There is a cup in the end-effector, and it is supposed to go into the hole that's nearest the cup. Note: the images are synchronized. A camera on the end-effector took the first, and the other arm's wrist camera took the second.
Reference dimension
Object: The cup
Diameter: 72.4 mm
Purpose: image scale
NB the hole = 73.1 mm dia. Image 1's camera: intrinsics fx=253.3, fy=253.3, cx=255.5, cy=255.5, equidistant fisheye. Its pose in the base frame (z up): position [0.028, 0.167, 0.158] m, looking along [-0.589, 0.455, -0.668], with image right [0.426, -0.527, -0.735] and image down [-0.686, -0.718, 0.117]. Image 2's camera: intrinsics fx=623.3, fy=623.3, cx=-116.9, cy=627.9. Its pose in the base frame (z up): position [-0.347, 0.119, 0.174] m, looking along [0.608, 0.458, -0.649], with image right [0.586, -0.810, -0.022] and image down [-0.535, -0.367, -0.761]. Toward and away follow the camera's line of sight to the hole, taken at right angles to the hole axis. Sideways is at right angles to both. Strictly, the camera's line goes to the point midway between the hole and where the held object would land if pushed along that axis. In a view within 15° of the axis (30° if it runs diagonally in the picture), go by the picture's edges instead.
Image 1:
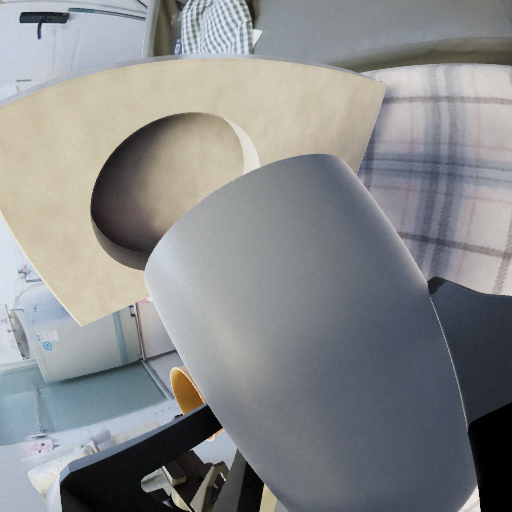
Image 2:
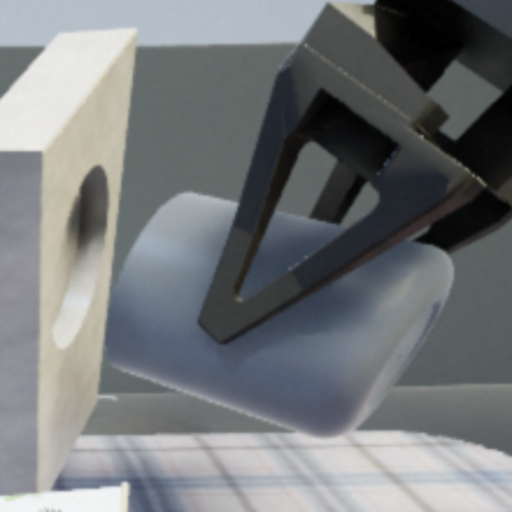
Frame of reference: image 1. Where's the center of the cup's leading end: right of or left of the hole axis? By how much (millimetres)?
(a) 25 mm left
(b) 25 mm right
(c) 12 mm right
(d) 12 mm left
c
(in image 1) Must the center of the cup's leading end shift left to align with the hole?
Yes
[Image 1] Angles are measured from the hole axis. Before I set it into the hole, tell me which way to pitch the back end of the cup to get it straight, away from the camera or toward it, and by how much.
Toward the camera by 15°
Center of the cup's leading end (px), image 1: (254, 238)
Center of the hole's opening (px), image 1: (183, 203)
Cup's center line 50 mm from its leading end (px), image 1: (336, 376)
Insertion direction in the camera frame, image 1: [-0.56, -0.66, 0.50]
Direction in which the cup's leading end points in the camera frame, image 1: [-0.49, -0.83, 0.26]
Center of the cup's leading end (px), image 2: (153, 287)
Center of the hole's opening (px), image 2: (80, 263)
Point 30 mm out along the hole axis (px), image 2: (147, 268)
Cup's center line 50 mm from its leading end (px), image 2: (260, 318)
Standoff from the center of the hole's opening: 33 mm
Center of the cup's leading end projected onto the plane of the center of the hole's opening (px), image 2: (82, 280)
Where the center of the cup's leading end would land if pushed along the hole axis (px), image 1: (208, 187)
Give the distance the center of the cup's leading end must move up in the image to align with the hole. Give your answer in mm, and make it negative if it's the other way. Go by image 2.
+7
